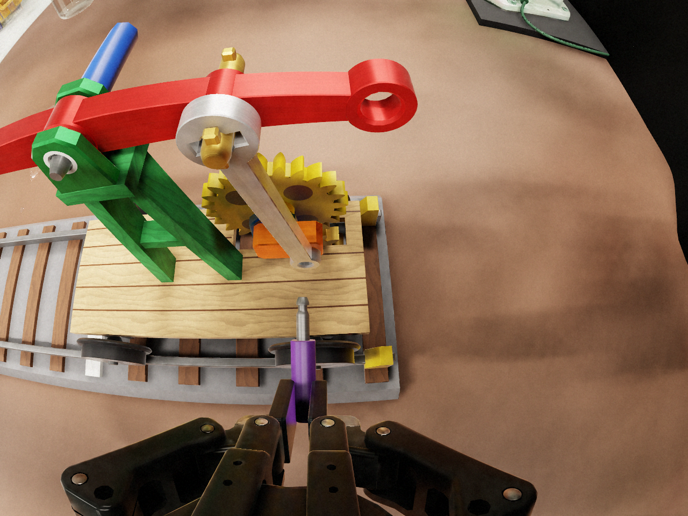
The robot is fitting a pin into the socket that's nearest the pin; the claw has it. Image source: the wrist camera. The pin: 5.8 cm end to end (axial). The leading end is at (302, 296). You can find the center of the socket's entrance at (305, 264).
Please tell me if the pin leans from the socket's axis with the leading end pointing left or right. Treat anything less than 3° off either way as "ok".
ok
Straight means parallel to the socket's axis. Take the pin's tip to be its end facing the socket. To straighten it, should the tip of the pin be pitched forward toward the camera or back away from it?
The tip should be pitched back away from the camera.
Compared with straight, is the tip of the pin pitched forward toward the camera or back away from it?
The tip is pitched forward toward the camera.
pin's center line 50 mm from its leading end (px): (304, 404)
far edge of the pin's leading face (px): (302, 297)
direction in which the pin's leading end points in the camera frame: [-0.01, -0.99, 0.13]
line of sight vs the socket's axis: 71°
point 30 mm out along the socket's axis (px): (307, 326)
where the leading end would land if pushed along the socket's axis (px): (301, 262)
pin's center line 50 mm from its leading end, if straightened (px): (306, 408)
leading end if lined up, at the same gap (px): (306, 298)
